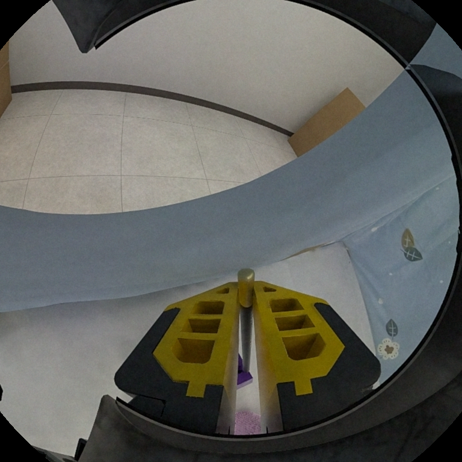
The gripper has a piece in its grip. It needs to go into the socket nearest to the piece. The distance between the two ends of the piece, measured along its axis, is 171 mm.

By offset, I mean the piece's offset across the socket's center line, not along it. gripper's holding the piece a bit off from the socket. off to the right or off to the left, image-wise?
to the right
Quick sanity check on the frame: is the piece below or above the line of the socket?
Below
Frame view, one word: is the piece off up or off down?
down
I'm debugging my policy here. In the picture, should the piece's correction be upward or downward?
Upward
